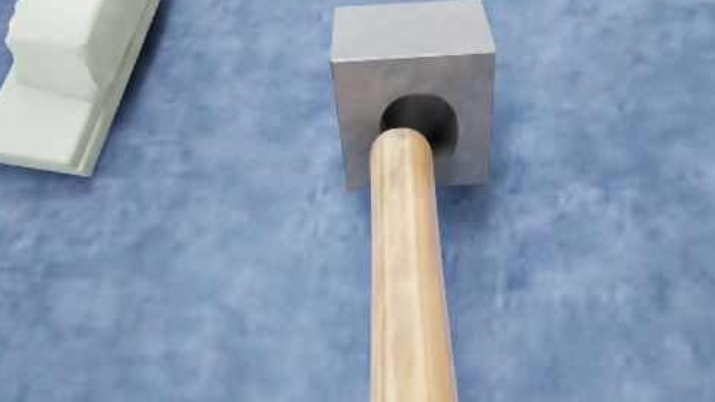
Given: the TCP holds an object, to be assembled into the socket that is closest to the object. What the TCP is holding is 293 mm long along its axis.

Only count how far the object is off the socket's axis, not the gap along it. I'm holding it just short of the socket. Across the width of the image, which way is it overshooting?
To the left.
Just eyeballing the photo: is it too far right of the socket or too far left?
It's too far left.
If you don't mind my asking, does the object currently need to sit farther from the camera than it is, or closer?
closer
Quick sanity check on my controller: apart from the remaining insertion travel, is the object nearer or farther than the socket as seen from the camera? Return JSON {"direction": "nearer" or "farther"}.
{"direction": "farther"}
